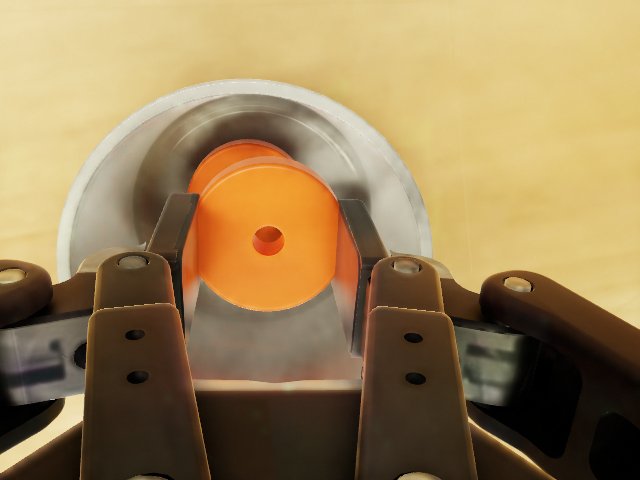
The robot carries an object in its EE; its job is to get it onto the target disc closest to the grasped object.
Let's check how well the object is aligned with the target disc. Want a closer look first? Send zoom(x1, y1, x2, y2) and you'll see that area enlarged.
zoom(120, 100, 390, 370)
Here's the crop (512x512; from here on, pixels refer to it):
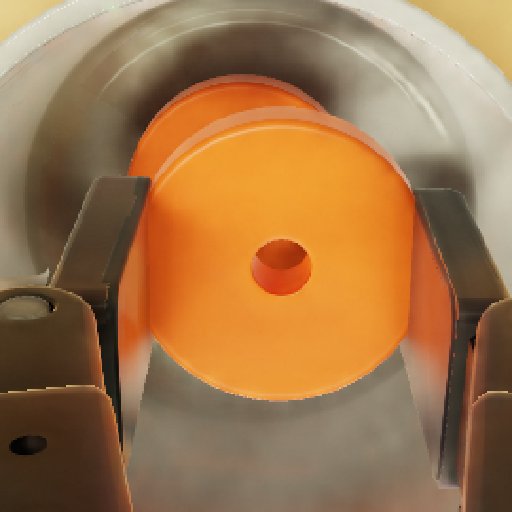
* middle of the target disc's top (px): (243, 199)
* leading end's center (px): (281, 243)
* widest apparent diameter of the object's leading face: 283 px
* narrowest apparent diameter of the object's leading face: 265 px
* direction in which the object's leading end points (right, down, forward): [-0.08, -0.31, 0.95]

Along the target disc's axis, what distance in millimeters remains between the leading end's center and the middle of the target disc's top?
Can't tell exactly when looking along the axis: about 19 to 39 mm. A side view would help.
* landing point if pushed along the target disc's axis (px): (282, 182)
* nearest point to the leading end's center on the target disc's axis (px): (234, 263)
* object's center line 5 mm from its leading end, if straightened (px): (281, 254)

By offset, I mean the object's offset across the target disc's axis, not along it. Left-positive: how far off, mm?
-6.2 mm

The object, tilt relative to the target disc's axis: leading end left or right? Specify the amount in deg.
0 degrees

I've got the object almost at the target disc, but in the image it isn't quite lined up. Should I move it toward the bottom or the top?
bottom
